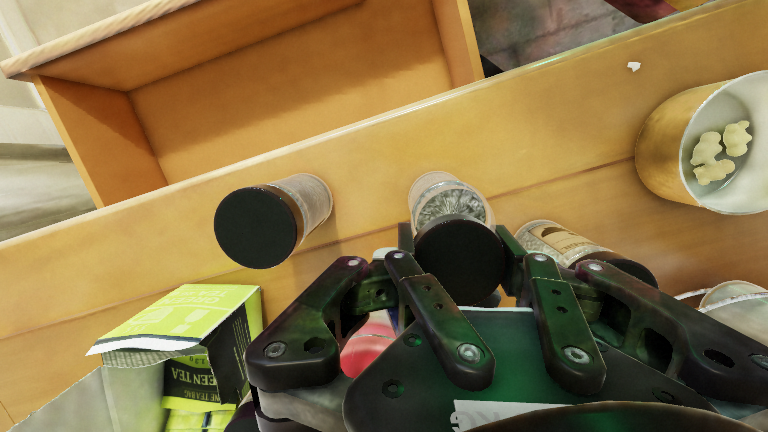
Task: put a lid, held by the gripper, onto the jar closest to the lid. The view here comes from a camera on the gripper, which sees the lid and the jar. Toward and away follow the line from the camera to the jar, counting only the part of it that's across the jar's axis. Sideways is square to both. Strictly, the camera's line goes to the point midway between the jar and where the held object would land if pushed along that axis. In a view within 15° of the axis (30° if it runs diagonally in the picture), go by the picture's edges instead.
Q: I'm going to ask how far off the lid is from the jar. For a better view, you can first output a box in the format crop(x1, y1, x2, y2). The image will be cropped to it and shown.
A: crop(350, 120, 550, 320)
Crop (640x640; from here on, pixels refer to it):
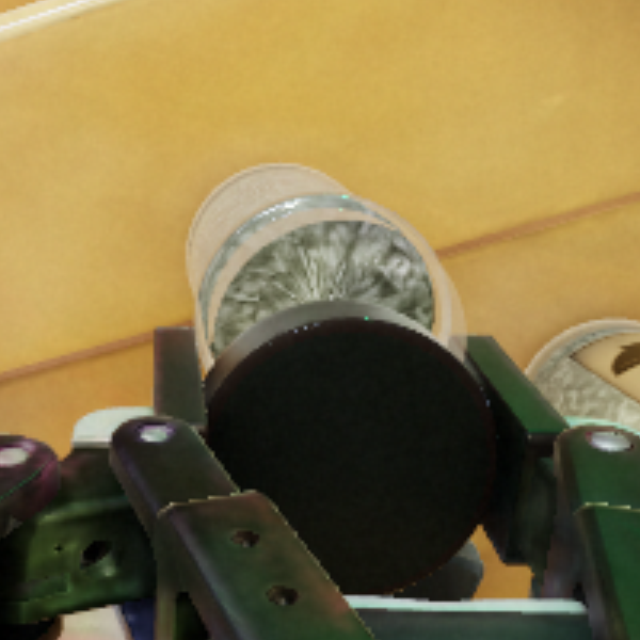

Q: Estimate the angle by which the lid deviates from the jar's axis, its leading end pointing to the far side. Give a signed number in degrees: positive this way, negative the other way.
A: -1

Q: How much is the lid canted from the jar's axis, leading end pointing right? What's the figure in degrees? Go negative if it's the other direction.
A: 0

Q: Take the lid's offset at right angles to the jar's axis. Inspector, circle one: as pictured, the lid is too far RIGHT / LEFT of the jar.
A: Left

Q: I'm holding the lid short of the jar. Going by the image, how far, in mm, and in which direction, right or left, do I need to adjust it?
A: 8 mm, right

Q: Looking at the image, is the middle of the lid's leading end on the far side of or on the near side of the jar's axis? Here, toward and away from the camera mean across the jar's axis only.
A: Far side
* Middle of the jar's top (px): (323, 323)
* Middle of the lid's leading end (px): (331, 435)
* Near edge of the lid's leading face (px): (263, 317)
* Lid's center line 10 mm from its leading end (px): (343, 459)
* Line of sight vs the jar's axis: 16 degrees
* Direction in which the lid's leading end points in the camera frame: [0.04, -0.23, 0.97]
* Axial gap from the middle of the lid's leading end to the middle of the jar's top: 16 mm
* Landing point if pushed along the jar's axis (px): (315, 403)
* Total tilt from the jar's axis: 1 degree
